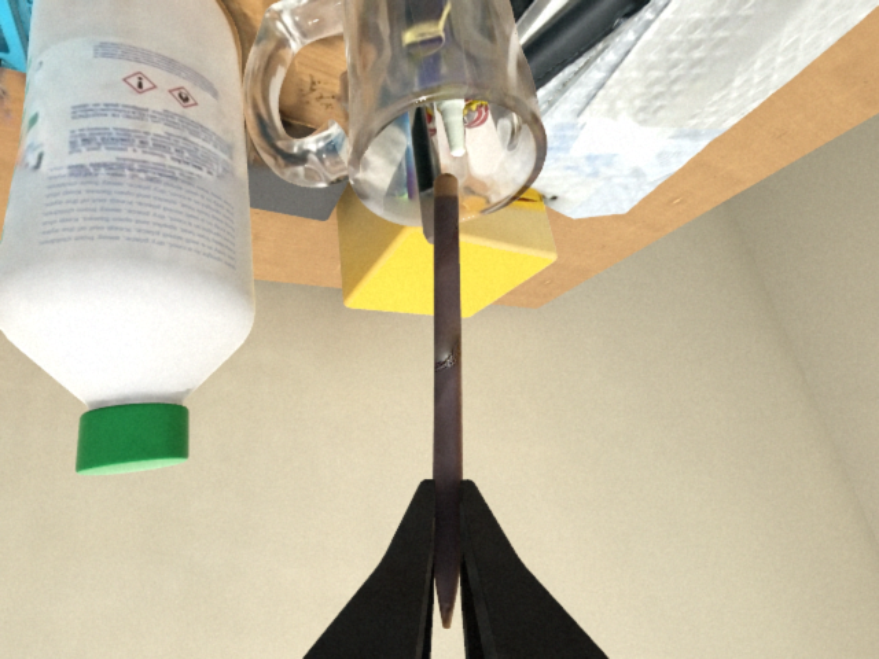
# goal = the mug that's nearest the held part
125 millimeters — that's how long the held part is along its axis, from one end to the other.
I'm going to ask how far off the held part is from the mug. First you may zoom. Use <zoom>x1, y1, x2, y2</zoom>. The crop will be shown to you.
<zoom>260, 0, 720, 460</zoom>
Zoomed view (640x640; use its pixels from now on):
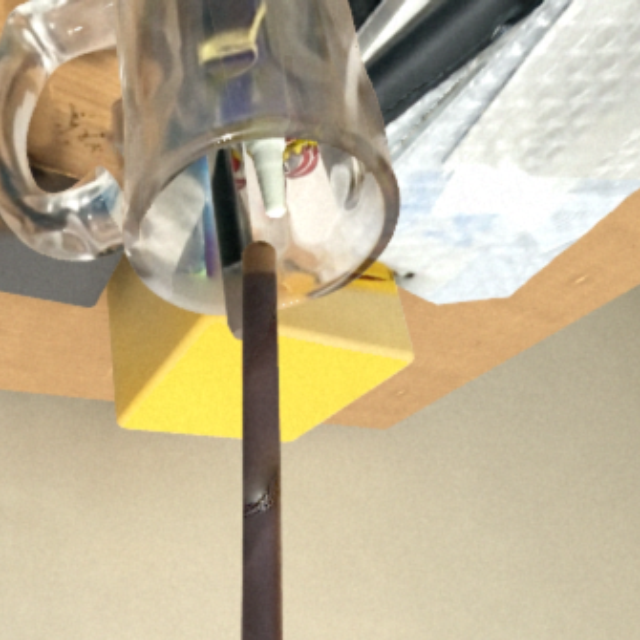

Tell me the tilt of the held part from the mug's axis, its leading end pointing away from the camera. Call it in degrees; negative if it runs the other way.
1

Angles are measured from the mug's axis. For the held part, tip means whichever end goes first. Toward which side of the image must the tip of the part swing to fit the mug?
Left

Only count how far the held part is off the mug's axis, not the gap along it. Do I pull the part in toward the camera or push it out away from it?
Push it out away from the camera, 14.7 mm.

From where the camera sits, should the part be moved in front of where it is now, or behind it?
behind
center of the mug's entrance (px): (263, 242)
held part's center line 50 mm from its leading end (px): (260, 449)
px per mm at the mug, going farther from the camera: 2.5
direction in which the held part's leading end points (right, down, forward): [0.00, -0.94, 0.33]
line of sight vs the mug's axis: 51 degrees
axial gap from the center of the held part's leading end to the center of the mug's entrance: 13.3 mm
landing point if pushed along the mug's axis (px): (251, 203)
